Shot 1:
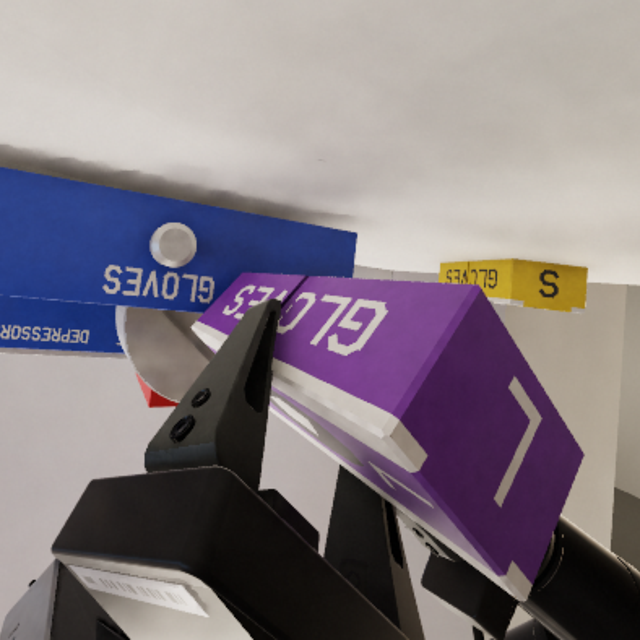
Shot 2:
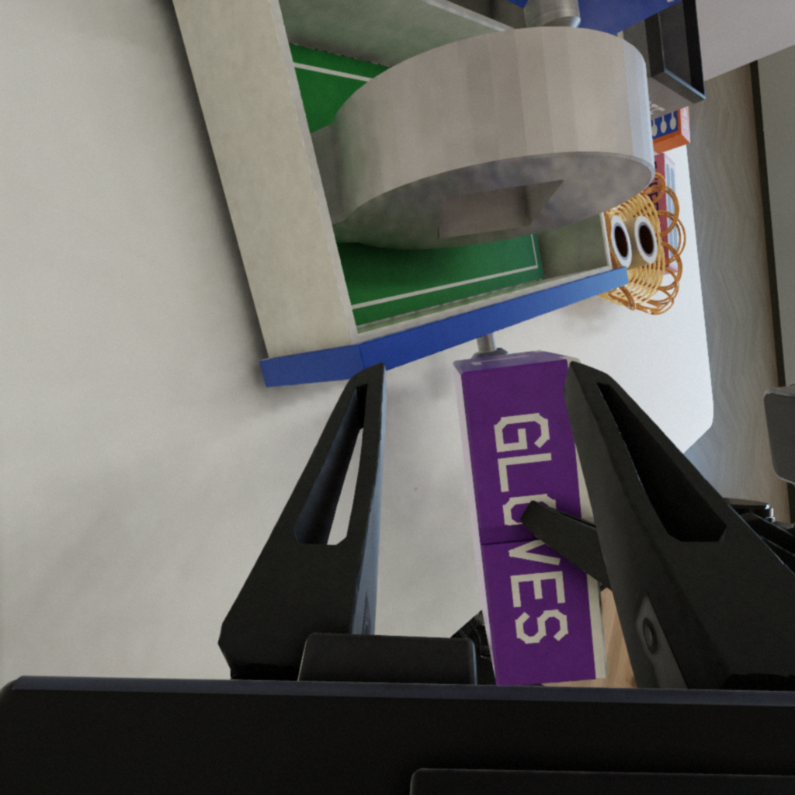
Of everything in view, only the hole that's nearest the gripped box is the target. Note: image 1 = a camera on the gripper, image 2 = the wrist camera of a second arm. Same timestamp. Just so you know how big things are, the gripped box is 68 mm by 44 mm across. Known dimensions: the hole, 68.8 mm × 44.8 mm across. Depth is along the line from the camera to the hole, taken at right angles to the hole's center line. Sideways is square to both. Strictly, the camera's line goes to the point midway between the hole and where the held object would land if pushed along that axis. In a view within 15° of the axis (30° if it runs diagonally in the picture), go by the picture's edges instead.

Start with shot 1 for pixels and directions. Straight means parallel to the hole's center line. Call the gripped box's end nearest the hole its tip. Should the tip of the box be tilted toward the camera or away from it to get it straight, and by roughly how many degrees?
Toward the camera, 2.9°
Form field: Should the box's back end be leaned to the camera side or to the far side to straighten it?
The back end should be leaned 2.9° to the far side.
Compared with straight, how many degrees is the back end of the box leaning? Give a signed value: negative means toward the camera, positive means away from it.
-2.9°
